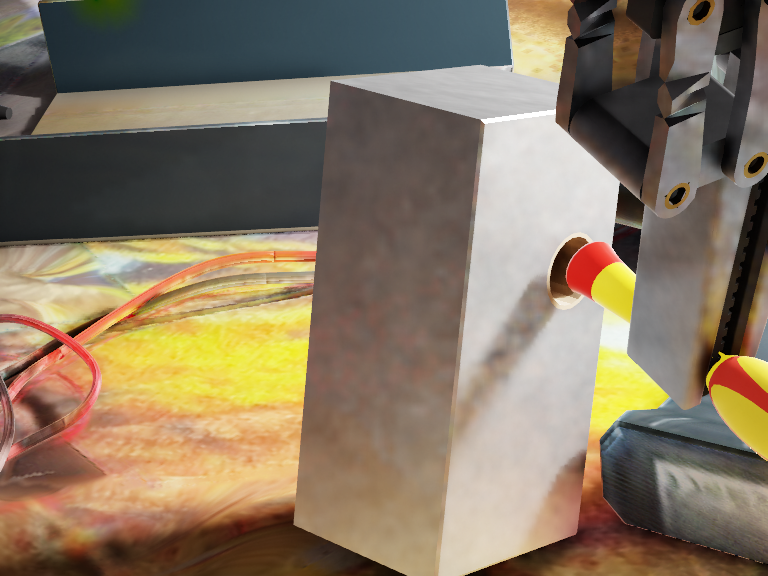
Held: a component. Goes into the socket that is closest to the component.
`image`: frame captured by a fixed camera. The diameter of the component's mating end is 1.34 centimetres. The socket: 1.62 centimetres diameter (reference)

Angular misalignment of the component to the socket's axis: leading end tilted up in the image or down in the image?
Up
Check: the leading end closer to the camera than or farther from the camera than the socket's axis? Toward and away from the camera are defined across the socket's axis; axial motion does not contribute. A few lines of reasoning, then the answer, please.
Leading end at [585, 263], socket at [571, 271]
Gap along the axis ≈ 4.5 mm
Pushed straight in, it lands at [569, 258]
Its miss has a component of 5.7 px closer to the camera
Scale that way ≈ 2.48 px/mm
Offset = 5.7 / 2.48 = 2.3 mm
So: Closer
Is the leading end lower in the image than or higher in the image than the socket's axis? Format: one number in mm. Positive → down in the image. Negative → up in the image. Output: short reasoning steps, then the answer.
Leading end at [585, 263], socket at [571, 271]
Gap along the axis ≈ 4.5 mm
Pushed straight in, it lands at [569, 258]
Its miss has a component of 11.3 px up in the image
Scale that way ≈ 4.33 px/mm
Offset = 11.3 / 4.33 = 2.6 mm
So: -2.6
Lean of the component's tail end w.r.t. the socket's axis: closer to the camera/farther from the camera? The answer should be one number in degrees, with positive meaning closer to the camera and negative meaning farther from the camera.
6
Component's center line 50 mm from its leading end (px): [729, 378]
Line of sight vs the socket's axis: 55°
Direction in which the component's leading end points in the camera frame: [-0.56, -0.50, 0.66]
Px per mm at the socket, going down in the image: 4.3
